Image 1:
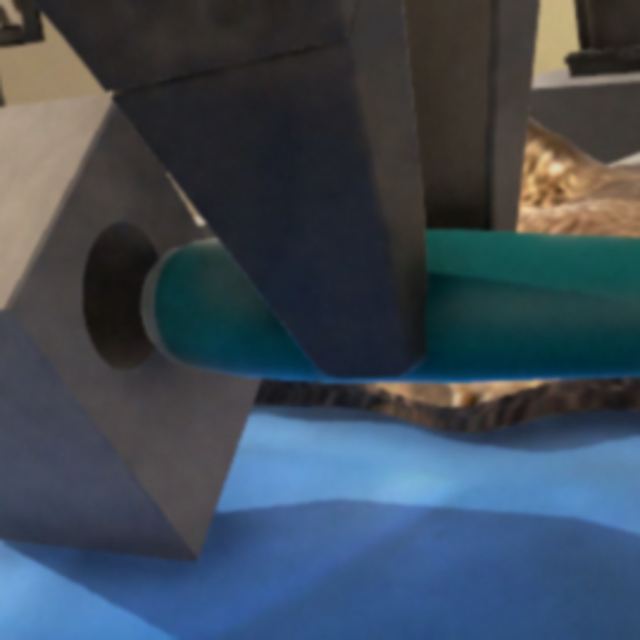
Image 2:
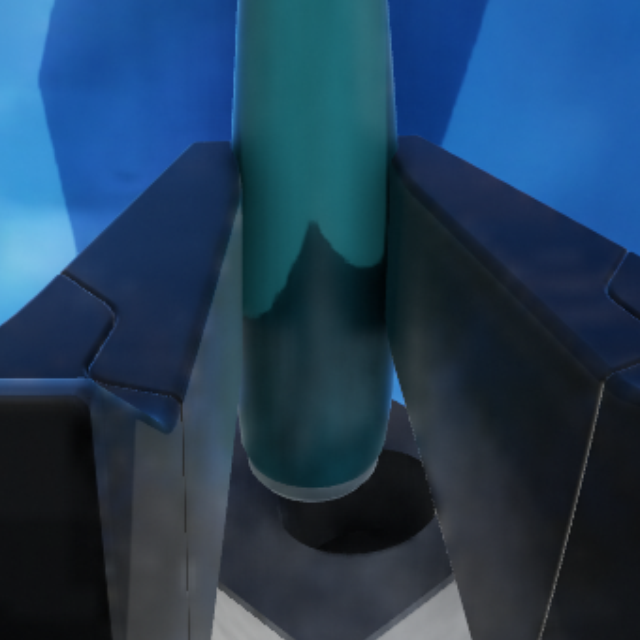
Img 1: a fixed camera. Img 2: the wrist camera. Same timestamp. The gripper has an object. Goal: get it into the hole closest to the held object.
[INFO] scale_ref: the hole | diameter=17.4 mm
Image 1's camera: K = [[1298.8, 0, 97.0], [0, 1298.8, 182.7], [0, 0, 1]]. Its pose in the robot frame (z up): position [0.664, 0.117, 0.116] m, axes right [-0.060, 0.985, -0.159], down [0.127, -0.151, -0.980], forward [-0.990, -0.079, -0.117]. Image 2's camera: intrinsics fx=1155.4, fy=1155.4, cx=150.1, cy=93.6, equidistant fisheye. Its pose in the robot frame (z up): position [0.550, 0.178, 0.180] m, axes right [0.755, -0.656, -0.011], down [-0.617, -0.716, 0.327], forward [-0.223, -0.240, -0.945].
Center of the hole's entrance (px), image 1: [125, 295]
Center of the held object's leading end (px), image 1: [169, 304]
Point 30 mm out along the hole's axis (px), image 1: [364, 291]
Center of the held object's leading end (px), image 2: [312, 471]
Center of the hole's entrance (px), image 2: [359, 498]
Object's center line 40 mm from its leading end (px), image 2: [314, 120]
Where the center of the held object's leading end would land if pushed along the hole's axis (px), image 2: [315, 492]
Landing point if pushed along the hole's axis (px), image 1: [148, 305]
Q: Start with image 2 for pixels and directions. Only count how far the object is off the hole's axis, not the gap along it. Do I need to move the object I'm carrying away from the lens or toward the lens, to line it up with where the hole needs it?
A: I need to move it toward the lens.
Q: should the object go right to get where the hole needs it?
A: yes
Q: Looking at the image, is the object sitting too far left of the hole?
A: Yes
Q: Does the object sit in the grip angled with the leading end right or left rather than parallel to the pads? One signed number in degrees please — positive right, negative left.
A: 1.2
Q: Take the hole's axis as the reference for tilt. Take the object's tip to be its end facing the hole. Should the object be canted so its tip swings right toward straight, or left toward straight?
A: Right
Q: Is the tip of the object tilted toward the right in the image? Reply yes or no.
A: no
